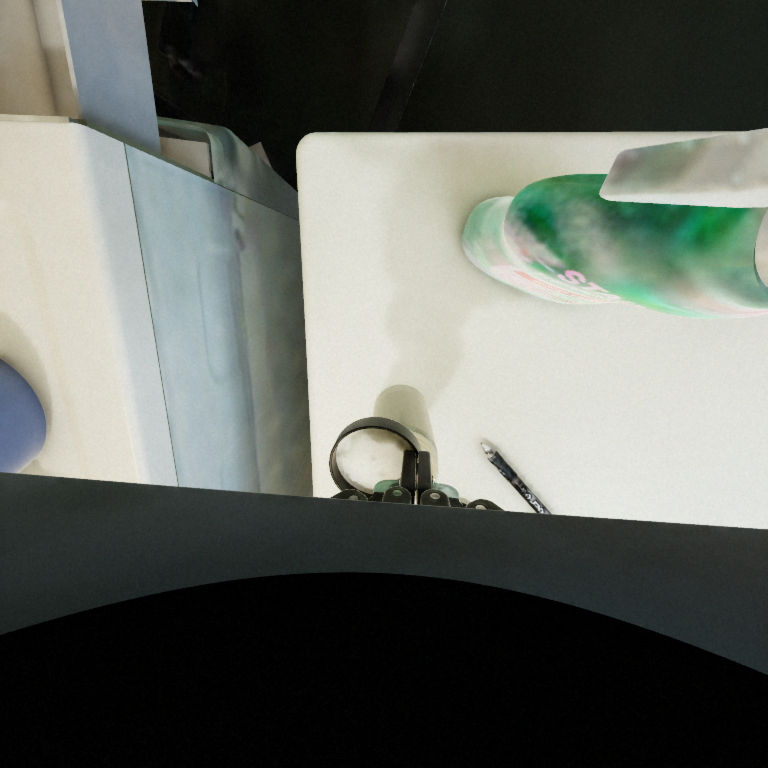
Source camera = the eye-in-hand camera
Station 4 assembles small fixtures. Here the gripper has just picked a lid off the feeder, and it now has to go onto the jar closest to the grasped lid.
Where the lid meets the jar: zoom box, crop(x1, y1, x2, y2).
crop(260, 360, 470, 570)
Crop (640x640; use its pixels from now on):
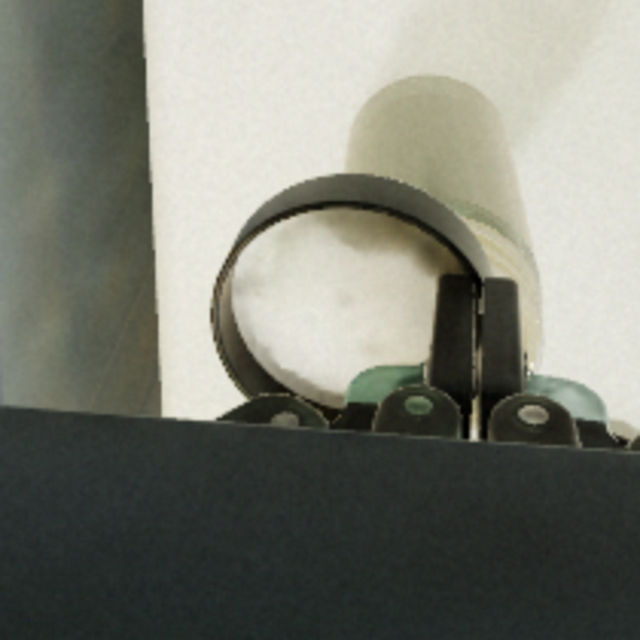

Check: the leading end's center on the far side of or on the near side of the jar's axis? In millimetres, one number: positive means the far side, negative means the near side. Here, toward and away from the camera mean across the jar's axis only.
-16.1

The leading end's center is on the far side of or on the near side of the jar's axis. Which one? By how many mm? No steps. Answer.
Near side, 16.1 mm

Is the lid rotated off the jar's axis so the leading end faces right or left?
Right

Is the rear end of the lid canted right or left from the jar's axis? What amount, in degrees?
Left, 4.6 deg
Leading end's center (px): (360, 294)
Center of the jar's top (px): (434, 347)
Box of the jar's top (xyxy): [326, 250, 544, 439]
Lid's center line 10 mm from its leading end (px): (353, 321)
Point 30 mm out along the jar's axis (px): (438, 441)
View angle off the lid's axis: 30.1 deg
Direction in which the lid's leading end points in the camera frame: [0.11, -0.31, 0.94]
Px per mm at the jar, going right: 5.0
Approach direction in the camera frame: [0.02, -0.31, 0.95]
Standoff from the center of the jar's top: 7.6 mm
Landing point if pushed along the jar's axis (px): (361, 274)
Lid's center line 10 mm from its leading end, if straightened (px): (357, 321)
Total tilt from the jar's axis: 4.6 deg
